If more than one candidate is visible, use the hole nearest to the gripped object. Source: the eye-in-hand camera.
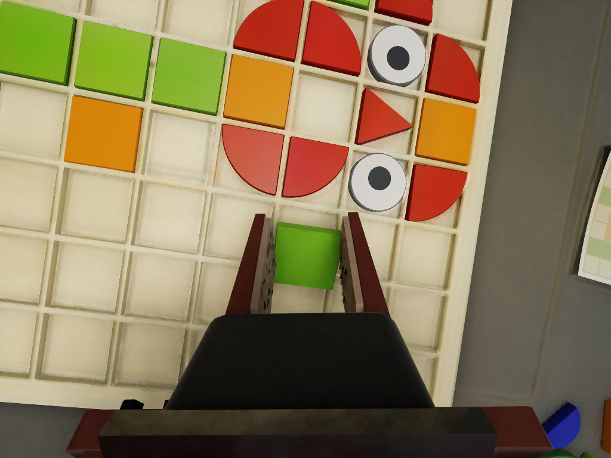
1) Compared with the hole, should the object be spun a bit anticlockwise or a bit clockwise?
clockwise

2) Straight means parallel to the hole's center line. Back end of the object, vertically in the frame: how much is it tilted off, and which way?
26°, down

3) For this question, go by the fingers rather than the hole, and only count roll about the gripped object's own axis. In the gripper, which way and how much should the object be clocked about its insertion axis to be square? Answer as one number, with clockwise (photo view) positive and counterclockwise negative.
-10°

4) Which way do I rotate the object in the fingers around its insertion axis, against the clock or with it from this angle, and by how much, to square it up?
Against the clock, 10°

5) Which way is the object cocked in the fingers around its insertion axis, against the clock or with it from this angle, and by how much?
With the clock, 10°

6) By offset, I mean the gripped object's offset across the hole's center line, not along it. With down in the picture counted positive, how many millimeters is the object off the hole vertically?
5.5 mm

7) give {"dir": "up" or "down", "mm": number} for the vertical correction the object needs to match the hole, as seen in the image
{"dir": "up", "mm": 5.5}
